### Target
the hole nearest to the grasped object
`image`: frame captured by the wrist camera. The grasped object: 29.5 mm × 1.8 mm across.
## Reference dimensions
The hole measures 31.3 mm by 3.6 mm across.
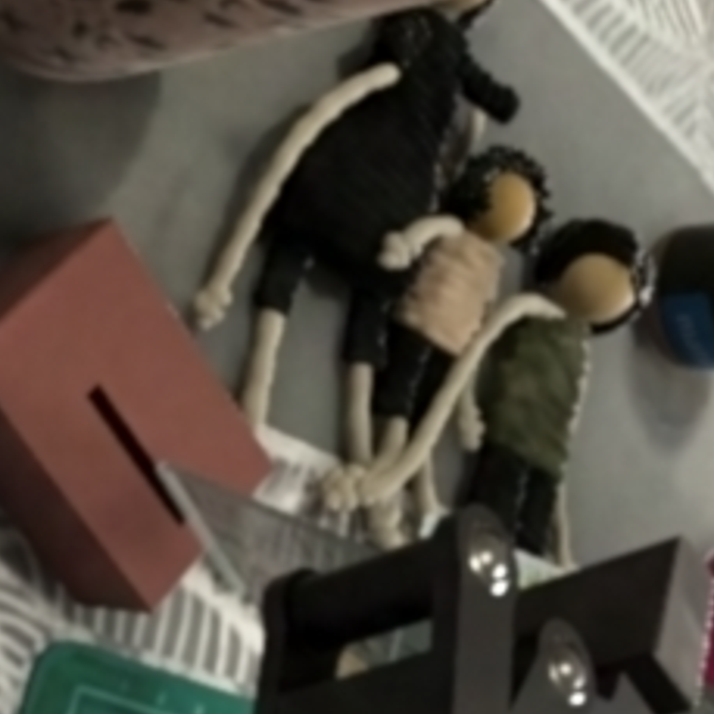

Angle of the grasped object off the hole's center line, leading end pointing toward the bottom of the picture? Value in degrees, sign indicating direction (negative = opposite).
-8.1
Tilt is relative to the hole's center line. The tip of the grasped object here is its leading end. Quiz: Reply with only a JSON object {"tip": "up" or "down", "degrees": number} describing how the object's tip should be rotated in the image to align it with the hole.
{"tip": "down", "degrees": 8.1}
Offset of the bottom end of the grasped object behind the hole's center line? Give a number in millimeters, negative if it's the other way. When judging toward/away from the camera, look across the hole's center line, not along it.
11.2
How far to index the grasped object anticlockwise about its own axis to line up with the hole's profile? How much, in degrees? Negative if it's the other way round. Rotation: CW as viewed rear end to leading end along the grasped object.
6.0
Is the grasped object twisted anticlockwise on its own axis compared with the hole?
no
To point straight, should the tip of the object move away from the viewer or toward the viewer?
toward
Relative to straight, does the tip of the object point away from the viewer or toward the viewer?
away
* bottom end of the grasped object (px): [197, 528]
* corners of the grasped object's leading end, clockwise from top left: [153, 466], [161, 461], [240, 587], [232, 593]
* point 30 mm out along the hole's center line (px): [245, 454]
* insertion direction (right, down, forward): [-0.75, 0.02, 0.66]
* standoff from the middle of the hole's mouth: 2.7 mm
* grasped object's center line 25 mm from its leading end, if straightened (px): [287, 531]
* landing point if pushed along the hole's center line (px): [188, 528]
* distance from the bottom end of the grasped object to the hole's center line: 17.0 mm
